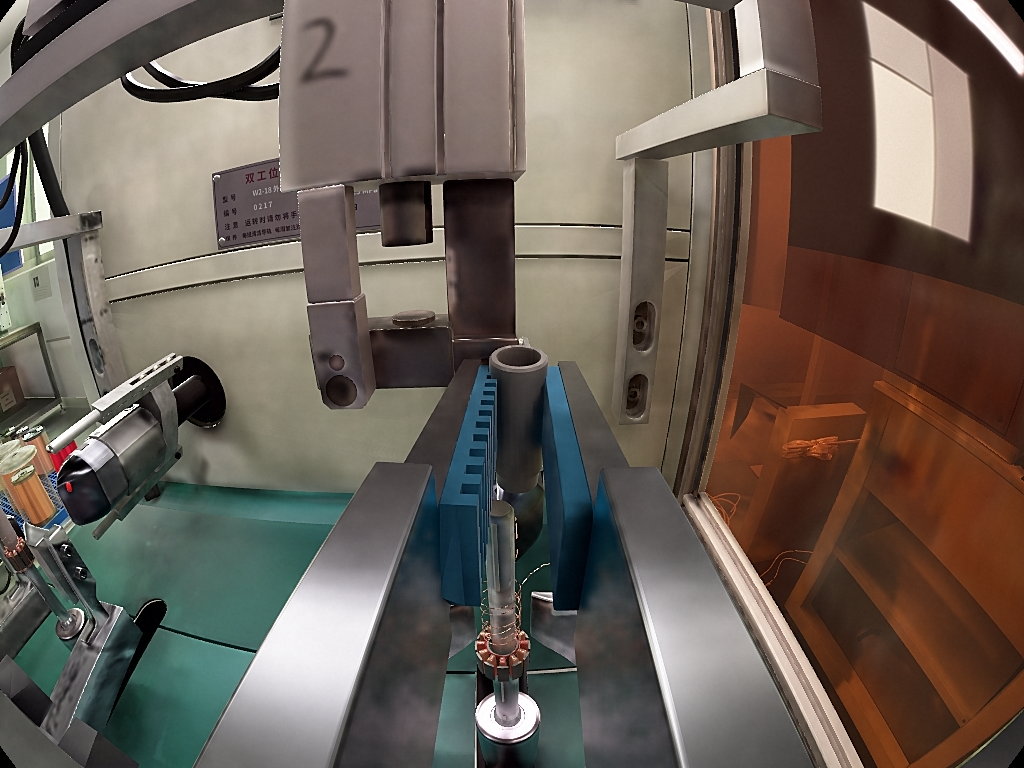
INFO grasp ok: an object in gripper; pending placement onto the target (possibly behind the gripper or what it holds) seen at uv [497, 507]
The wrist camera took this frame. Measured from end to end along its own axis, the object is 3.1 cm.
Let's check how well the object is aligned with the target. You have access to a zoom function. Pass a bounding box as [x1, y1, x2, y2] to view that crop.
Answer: [400, 340, 610, 550]
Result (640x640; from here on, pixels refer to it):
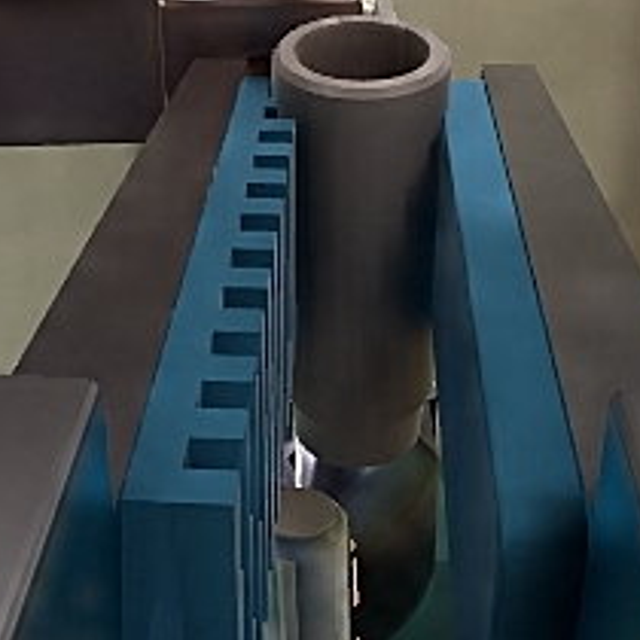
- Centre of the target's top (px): (298, 511)
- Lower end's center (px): (357, 425)
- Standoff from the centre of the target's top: 0.69 cm
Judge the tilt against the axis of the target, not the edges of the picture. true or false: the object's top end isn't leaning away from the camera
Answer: true
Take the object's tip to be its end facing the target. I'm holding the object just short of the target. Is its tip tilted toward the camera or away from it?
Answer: Away from the camera.
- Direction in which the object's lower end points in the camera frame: [0.00, 0.87, 0.49]
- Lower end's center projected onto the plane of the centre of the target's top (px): (357, 497)
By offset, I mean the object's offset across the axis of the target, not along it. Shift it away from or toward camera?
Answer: Toward
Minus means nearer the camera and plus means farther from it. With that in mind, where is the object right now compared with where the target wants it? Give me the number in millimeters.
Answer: +1.5 mm
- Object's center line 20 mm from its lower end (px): (360, 195)
